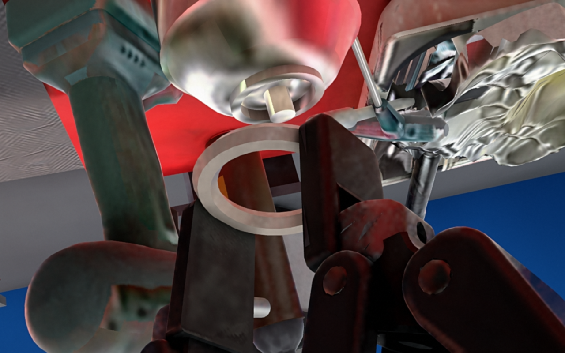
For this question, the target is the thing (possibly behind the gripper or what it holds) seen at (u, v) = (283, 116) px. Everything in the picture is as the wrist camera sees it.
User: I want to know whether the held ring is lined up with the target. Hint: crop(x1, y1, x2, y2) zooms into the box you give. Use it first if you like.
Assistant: crop(160, 0, 440, 280)
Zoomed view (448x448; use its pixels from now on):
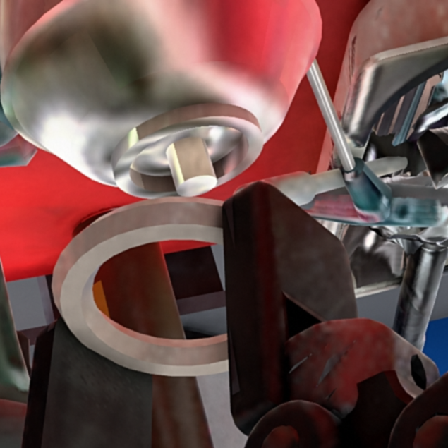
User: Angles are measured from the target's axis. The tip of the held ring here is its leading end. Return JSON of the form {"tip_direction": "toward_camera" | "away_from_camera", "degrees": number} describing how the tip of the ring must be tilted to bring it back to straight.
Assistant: {"tip_direction": "toward_camera", "degrees": 21}
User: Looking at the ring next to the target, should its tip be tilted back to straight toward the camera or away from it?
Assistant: Its tip should be tilted back toward the camera.
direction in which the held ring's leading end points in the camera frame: [0.00, -0.76, 0.64]
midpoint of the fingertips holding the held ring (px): [184, 282]
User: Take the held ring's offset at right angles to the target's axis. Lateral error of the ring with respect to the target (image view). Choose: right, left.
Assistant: Left
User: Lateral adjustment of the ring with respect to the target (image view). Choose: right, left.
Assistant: Right
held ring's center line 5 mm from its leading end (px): [182, 305]
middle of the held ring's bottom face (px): [182, 281]
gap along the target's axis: 25 mm
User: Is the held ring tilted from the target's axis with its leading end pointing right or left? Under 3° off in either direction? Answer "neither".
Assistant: right
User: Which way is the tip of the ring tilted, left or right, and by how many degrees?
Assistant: Right, 12 degrees
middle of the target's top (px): [196, 186]
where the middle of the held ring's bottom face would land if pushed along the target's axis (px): [146, 150]
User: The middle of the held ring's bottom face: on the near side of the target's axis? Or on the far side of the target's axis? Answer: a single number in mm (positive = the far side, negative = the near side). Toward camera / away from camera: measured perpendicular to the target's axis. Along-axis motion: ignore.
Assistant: -19
